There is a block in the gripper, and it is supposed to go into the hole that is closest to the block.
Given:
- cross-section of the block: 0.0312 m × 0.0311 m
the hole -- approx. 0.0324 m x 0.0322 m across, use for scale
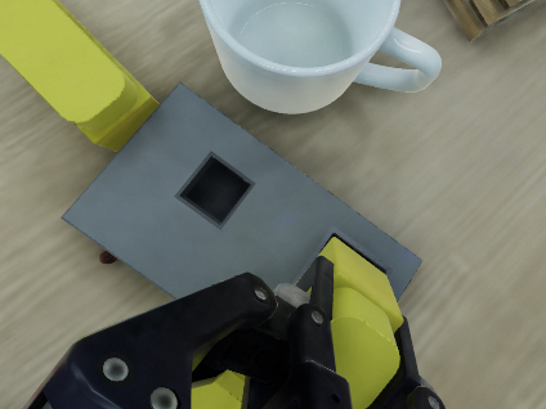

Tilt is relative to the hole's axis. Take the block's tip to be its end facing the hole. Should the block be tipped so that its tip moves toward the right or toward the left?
Its tip should move toward the left.
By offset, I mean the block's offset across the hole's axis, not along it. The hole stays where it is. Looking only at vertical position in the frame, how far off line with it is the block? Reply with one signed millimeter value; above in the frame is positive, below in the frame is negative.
+1 mm
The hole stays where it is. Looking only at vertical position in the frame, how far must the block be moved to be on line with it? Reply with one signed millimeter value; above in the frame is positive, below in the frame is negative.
-1 mm
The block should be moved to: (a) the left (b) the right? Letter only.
b
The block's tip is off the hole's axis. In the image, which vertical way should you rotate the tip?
Down
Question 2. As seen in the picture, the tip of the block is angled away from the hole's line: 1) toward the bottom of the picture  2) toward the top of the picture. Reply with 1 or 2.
2
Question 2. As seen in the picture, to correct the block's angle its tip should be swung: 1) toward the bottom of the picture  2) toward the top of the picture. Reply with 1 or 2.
1
